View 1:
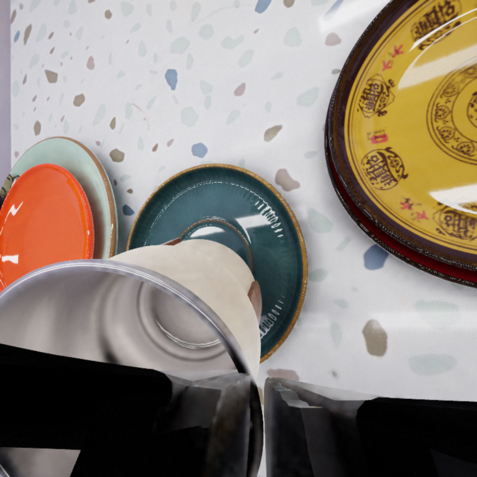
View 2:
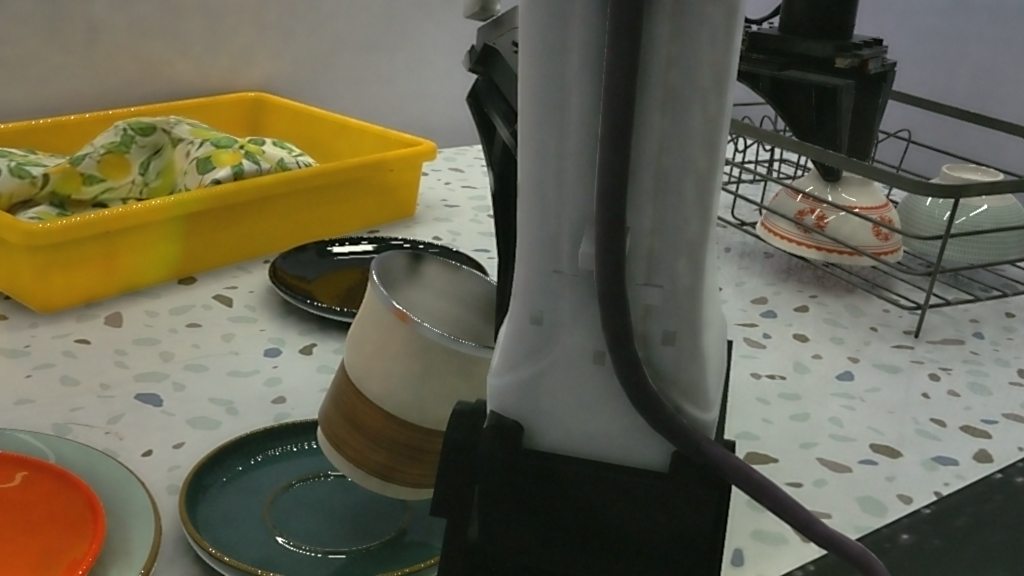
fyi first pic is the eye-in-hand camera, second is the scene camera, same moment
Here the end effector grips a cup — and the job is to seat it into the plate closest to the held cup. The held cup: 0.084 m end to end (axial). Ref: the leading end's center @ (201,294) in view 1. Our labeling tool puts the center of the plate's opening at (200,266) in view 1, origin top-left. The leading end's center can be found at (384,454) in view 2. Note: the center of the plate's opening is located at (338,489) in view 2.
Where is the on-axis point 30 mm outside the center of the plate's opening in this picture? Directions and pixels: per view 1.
(171,268)
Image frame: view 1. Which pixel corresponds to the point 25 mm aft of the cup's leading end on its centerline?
(185,313)
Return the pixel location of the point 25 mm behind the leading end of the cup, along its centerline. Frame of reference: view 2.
(405,409)
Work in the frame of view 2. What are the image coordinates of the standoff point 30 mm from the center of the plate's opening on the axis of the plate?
(340,431)
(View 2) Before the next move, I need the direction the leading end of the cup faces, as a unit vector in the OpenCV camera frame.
[-0.41, 0.84, 0.36]
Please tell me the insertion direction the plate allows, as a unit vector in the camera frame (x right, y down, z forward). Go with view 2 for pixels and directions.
[-0.08, 0.93, 0.36]
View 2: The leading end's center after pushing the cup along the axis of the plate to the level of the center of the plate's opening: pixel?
(382,497)
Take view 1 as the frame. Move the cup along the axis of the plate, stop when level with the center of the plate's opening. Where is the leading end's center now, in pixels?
(220,289)
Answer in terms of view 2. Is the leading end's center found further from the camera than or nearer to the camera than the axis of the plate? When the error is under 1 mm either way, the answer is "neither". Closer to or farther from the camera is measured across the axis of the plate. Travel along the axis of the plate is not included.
nearer
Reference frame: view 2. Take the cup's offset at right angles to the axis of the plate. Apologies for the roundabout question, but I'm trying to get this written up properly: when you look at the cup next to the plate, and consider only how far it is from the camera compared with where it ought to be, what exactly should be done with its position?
Move it farther from the camera
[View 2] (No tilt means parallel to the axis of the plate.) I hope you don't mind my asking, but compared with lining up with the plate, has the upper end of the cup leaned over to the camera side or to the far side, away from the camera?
Camera side
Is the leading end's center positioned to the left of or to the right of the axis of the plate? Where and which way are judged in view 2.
right
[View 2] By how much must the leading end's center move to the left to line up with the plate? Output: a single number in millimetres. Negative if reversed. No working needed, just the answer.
20
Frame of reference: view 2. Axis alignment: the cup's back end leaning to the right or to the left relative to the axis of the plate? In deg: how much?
19° right
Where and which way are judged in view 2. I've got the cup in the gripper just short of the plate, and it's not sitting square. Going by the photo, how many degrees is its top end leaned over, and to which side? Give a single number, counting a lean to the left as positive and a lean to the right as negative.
-19°
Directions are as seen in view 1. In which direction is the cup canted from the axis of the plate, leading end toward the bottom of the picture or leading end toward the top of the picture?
up
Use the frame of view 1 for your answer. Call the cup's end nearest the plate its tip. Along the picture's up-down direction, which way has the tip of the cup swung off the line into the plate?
Upward
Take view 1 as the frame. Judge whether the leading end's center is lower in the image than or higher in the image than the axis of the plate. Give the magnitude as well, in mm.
17 mm lower
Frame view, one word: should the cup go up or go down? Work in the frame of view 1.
up
